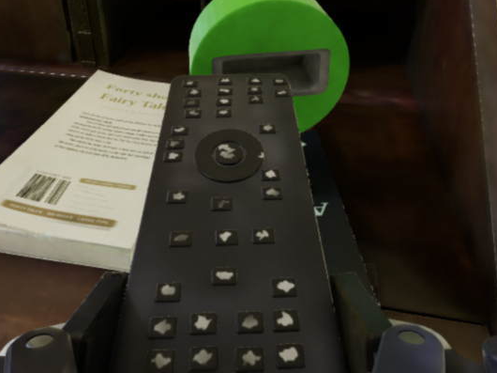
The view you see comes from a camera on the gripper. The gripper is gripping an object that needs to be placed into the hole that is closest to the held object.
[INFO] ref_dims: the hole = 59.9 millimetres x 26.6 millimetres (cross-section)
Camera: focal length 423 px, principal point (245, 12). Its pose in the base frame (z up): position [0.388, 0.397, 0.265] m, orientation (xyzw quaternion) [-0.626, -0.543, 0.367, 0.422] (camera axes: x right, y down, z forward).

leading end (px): (230, 91)
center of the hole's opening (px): (271, 75)
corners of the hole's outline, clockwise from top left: (222, 60), (321, 52), (318, 90), (223, 98)
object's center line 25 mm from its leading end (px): (230, 125)
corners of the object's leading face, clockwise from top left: (176, 74), (283, 71), (282, 107), (179, 110)
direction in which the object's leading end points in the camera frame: [-0.03, -0.45, 0.89]
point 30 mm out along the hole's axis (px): (282, 104)
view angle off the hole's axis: 33°
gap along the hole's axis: 34.5 mm
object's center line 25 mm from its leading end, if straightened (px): (236, 121)
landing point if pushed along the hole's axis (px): (224, 59)
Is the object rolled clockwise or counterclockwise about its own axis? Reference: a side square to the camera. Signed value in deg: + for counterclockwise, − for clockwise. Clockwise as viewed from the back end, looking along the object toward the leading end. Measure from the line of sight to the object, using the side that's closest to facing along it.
2
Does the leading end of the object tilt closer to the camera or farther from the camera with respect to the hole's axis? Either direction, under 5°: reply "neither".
neither
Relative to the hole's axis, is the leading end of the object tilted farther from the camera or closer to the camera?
closer
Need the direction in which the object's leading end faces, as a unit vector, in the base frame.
[-0.99, 0.11, 0.08]
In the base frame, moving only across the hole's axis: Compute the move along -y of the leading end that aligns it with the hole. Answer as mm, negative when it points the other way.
-28.7
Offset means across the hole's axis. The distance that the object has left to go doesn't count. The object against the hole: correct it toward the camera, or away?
away
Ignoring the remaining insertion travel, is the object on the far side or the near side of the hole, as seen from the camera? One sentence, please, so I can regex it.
It is on the near side.
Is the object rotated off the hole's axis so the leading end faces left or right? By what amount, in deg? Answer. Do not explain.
8° right
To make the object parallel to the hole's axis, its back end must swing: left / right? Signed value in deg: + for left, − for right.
-8
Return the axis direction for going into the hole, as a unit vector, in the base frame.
[-1.00, 0.00, 0.00]
